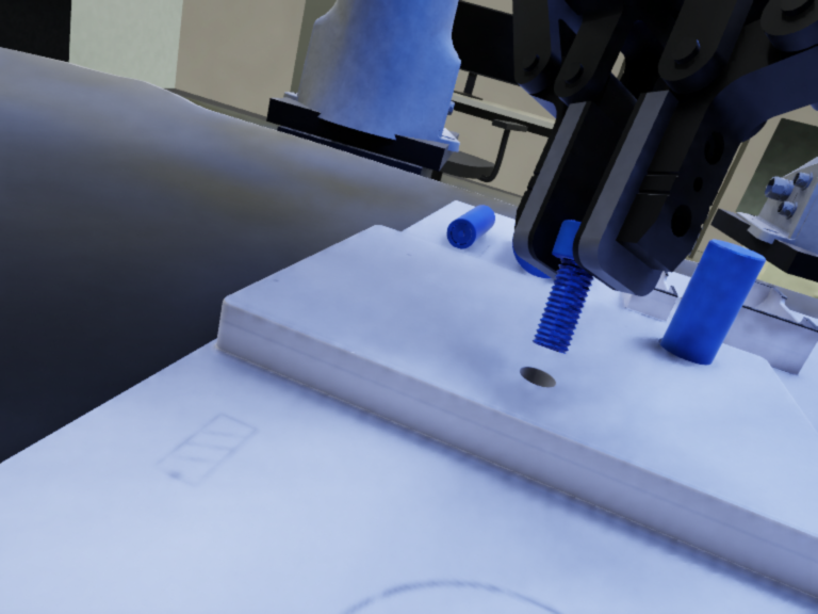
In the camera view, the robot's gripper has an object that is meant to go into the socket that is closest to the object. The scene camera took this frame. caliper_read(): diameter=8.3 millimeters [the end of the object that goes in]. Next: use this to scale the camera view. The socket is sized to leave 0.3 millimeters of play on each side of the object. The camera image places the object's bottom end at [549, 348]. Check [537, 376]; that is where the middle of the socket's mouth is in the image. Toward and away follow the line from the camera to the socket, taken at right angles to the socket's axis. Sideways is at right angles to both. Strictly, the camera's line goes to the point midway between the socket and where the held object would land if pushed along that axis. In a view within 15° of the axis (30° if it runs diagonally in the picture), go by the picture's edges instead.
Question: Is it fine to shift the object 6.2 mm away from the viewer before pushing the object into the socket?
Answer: Not yet. Swing the object's top 18 degrees toward the viewer, pivoting on its bottom. Then make that move, and guide it straight in.
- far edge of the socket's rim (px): [540, 369]
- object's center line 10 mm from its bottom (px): [564, 306]
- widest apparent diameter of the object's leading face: 38 px
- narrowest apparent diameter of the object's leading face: 2 px
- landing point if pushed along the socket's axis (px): [533, 386]
